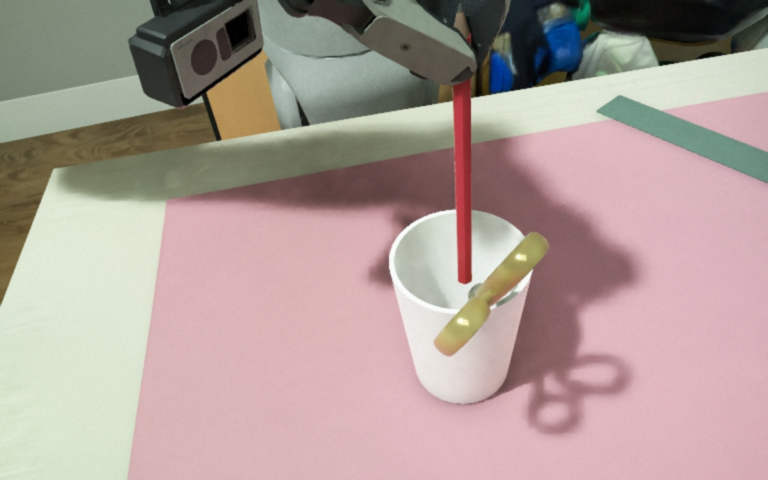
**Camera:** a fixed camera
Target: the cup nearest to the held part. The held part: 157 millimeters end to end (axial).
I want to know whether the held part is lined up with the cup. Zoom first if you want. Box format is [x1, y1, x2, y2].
[350, 130, 650, 430]
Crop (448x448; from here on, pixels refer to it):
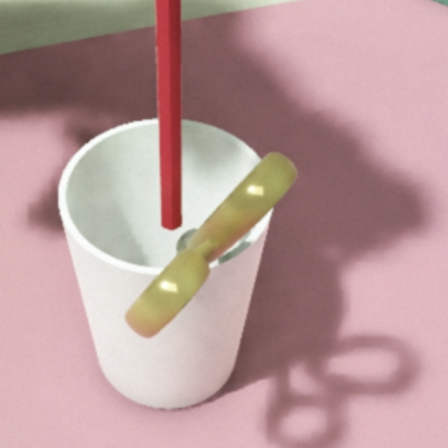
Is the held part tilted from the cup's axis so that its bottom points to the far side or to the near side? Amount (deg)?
1° to the near side
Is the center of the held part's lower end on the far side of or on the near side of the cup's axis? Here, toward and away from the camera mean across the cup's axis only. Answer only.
near side
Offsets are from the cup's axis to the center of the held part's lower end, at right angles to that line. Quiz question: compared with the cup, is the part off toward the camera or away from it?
Toward it
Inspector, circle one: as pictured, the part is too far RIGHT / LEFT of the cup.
Right
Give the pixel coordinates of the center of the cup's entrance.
(164, 191)
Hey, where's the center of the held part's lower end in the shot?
(171, 222)
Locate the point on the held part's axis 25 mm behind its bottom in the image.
(170, 174)
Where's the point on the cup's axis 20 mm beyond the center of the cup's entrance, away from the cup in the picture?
(163, 154)
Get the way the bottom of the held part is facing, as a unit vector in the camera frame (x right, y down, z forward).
[0.10, 0.73, 0.68]
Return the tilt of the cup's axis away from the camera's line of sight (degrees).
44
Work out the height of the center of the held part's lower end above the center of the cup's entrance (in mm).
0.2
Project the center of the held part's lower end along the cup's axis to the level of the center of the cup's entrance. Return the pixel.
(171, 222)
